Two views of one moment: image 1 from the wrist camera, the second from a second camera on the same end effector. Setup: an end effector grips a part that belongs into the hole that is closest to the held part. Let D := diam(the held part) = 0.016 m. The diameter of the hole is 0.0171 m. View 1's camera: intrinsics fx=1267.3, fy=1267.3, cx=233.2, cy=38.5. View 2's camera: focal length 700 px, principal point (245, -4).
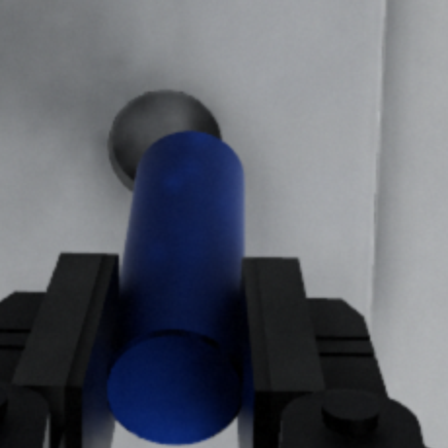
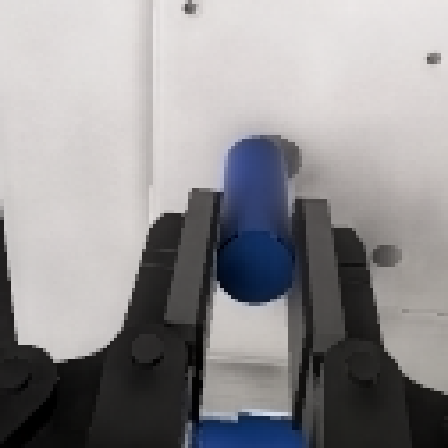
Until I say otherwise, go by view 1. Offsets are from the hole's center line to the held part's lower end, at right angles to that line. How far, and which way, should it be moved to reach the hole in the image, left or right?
4.0 mm left
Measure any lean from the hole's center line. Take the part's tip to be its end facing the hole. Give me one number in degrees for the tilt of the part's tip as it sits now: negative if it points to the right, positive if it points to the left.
-2°
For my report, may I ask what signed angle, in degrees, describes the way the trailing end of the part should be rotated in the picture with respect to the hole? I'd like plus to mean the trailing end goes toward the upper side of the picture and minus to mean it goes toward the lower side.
+18°
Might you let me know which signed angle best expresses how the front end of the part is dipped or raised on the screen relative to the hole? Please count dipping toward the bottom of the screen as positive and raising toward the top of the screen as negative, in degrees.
-18°
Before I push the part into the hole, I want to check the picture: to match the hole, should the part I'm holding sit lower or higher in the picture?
higher
